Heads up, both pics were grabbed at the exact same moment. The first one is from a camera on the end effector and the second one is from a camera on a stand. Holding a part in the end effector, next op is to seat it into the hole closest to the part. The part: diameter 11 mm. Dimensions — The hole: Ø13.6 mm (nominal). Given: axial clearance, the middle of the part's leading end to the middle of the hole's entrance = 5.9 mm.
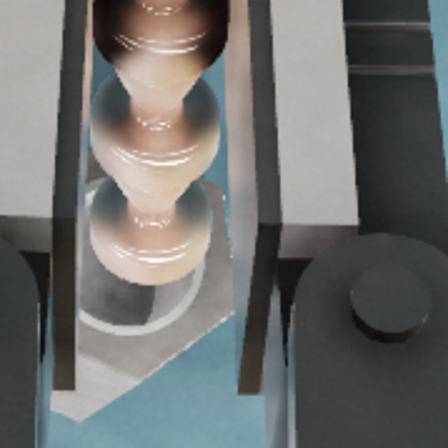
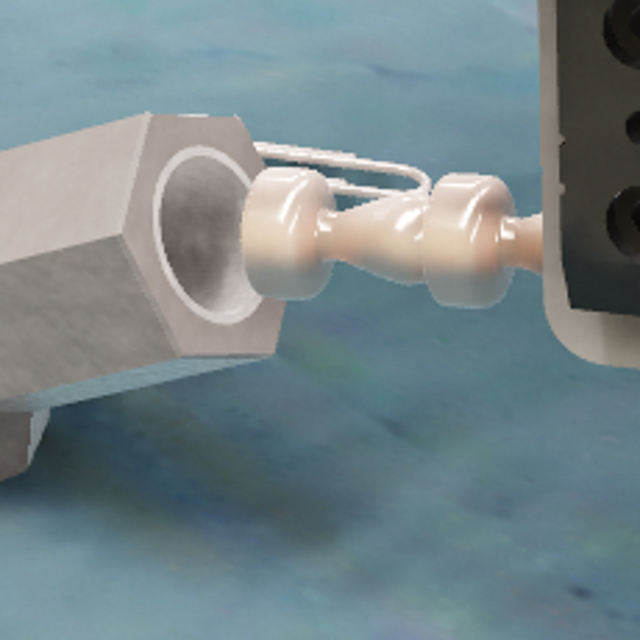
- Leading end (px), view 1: [150, 235]
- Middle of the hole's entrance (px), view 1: [125, 255]
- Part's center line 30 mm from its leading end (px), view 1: [159, 45]
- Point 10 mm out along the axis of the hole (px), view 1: [150, 232]
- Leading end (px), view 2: [262, 232]
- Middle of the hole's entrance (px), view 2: [212, 234]
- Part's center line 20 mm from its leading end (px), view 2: [487, 241]
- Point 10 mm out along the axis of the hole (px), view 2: [303, 212]
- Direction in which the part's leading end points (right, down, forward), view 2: [-0.90, -0.03, 0.43]
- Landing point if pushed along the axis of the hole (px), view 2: [209, 245]
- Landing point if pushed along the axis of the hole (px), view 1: [135, 249]

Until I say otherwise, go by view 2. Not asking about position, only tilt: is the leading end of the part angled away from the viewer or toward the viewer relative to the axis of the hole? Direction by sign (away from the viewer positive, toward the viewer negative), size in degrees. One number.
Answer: -16

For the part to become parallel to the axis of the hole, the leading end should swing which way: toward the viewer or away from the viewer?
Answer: Away

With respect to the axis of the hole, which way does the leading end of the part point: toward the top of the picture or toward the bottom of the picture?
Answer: Up

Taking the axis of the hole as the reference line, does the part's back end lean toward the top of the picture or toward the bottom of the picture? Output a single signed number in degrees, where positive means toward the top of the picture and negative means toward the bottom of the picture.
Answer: -15

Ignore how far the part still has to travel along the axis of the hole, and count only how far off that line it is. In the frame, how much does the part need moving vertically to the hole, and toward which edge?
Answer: 1 mm, toward the top edge

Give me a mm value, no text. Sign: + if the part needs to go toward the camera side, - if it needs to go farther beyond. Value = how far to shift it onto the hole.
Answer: -1

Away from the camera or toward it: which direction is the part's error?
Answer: Toward the camera.

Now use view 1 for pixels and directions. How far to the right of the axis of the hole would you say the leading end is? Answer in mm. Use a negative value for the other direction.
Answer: 1

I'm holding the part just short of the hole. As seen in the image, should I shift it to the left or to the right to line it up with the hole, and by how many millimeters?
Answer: To the left, 1 mm
